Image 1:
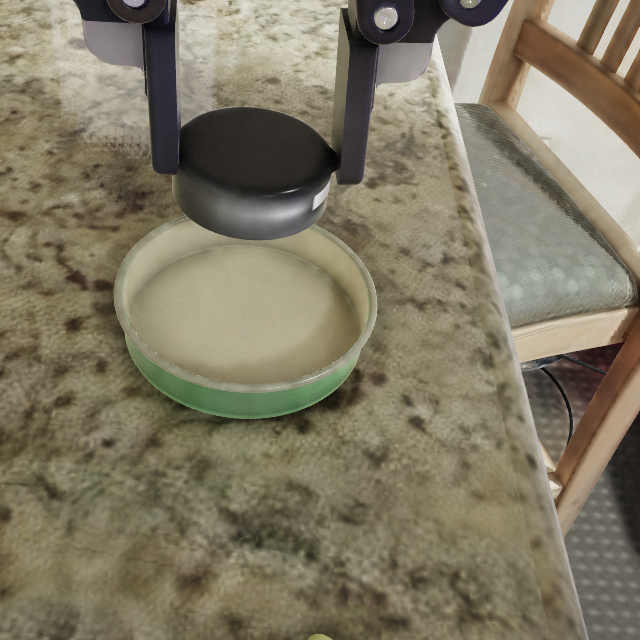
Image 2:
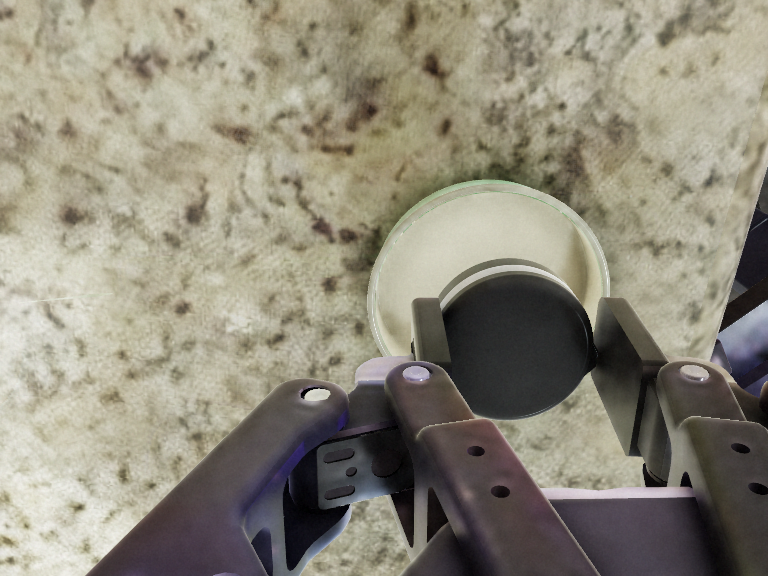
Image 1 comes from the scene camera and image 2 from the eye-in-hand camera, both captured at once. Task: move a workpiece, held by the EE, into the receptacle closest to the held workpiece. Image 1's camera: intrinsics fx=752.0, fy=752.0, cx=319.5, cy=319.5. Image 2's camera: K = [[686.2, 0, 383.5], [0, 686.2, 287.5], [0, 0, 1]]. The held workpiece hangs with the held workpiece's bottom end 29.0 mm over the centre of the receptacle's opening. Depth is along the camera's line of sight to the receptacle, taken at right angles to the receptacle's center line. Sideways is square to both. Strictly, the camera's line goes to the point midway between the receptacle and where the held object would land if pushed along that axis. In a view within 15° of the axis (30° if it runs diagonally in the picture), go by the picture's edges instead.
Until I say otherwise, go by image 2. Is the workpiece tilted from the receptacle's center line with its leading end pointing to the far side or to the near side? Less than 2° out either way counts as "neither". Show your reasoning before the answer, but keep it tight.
If it were straight, the workpiece would be seen about 28° from end-on
It's seen about 28° from end-on
Its rear end leans 28 - 28 = 0°
Answer: neither

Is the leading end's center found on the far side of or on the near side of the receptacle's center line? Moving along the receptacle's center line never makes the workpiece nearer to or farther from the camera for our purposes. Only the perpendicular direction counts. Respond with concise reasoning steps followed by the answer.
Image 2: leading end at (503, 329), receptacle at (488, 304)
Image 1: leading end at (250, 192), receptacle at (248, 286)
Let g be the gap along the axis, d the offset away from image 2's camera, and s the offset to the right in image 2
s ≈ 1.1 mm
In image 2 it looks 7.5 mm out along the axis: 0.43 g + 0.9 d - 0.01 s = 7.5
In image 1 it looks 24.7 mm out along the axis: 0.73 g - 0.61 d + 0.31 s = 24.7
Solving: g = 28.8 mm, d = -5.4 mm
Answer: Near side
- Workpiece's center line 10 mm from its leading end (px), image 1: (253, 159)
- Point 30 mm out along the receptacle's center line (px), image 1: (255, 201)
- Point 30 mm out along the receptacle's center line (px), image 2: (506, 349)
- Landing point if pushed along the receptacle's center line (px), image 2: (486, 287)
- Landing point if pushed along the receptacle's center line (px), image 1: (244, 273)
